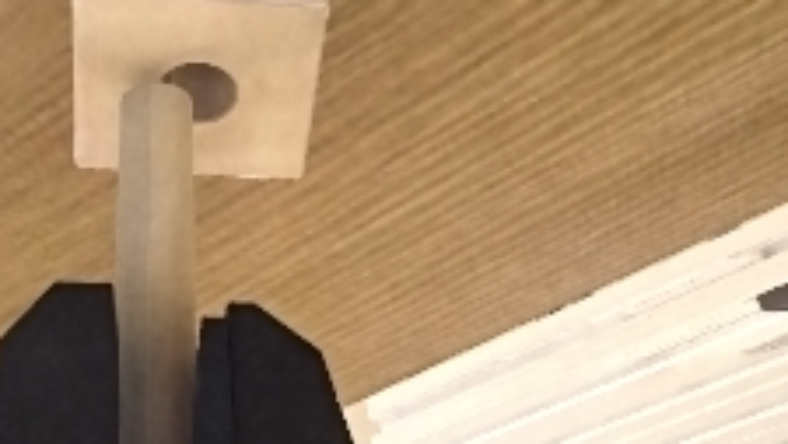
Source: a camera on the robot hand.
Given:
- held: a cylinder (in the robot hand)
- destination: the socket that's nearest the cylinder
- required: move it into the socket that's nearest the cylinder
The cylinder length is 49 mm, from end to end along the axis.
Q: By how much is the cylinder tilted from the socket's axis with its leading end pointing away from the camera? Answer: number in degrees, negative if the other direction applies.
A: -13

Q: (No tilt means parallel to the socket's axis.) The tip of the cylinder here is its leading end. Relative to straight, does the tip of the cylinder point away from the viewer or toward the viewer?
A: toward

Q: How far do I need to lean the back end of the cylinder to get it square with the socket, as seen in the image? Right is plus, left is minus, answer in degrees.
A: -2°

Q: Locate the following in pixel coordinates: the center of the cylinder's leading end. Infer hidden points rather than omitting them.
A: (156, 103)

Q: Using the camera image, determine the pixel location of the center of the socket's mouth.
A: (197, 94)

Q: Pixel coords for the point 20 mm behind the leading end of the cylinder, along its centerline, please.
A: (155, 250)

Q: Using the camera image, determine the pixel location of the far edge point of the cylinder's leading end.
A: (155, 123)

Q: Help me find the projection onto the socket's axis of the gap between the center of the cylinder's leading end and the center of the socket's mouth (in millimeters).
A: 2.4

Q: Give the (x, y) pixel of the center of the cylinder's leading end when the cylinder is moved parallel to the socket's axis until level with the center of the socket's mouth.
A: (157, 90)

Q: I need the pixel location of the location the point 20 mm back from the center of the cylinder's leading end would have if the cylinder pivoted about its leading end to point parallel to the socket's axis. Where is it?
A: (148, 226)
